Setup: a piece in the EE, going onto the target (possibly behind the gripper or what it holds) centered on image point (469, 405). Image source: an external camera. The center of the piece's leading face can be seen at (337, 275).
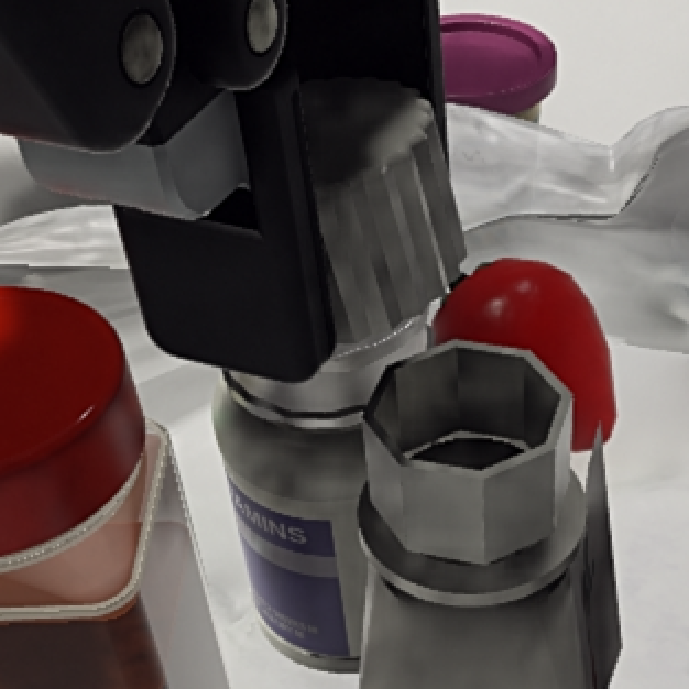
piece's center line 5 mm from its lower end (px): (326, 240)
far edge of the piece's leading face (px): (339, 211)
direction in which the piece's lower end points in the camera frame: [0.18, 0.75, 0.63]
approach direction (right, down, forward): [0.00, 0.72, 0.70]
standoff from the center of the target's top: 16.6 mm
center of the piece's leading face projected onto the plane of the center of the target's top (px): (349, 377)
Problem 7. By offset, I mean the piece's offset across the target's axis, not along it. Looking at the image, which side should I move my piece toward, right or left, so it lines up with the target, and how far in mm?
Right, 15.4 mm
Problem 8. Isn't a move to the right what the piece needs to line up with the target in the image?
Yes
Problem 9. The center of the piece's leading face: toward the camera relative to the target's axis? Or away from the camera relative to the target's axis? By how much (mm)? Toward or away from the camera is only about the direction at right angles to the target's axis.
away, 7.3 mm
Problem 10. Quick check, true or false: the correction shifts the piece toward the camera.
True
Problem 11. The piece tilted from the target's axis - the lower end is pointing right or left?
right
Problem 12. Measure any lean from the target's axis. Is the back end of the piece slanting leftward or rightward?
It slants leftward.
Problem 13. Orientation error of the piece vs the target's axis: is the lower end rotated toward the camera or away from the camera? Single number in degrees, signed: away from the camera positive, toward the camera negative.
-5
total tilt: 11°
